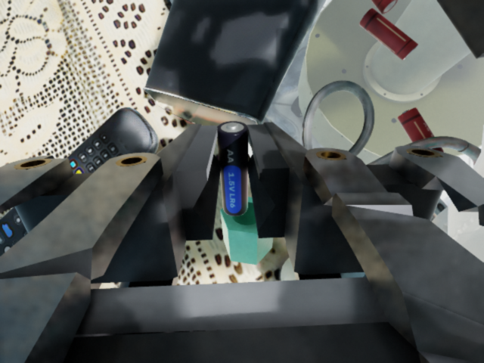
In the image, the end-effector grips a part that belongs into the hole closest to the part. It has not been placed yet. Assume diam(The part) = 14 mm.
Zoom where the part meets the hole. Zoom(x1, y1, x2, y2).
zoom(150, 100, 300, 250)
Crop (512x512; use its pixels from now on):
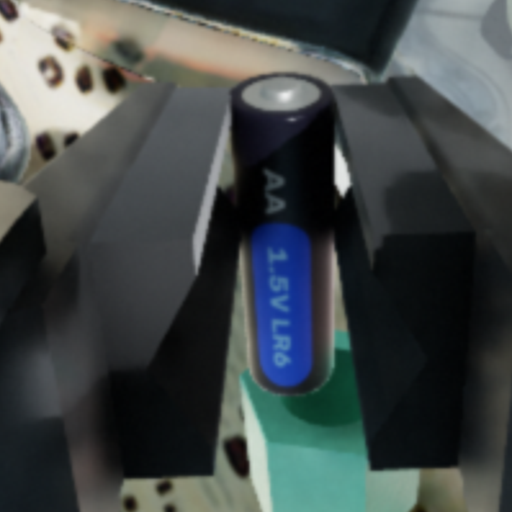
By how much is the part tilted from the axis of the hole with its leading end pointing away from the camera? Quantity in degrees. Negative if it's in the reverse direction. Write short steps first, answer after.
If it were straight, the part would be seen about 45° from end-on
It's seen about 46° from end-on
Its tail end leans 46 - 45 = 1° away from the camera, so its leading end points towards the camera
Final answer: -1
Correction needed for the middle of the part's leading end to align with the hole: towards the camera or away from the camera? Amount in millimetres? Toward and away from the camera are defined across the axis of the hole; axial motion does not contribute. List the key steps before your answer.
Leading end at (291, 367), hole at (331, 385)
Gap along the axis ≈ 6.6 mm
Pushed straight in, it lands at (293, 395)
Its miss has a component of 8.5 px towards the camera
Scale that way ≈ 4.28 px/mm
Offset = 8.5 / 4.28 = 2.0 mm
Final answer: 2.0 mm away
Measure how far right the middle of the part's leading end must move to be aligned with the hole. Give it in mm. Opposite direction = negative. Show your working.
Leading end at (291, 367), hole at (331, 385)
Gap along the axis ≈ 6.6 mm
Pushed straight in, it lands at (293, 395)
Its miss has a component of 38.2 px left
Scale that way ≈ 5.8 px/mm
Offset = 38.2 / 5.8 = 6.6 mm
Final answer: 6.6
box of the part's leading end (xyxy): [249, 339, 333, 398]
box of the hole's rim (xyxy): [277, 348, 384, 426]
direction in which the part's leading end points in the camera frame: [0.01, 0.79, 0.61]
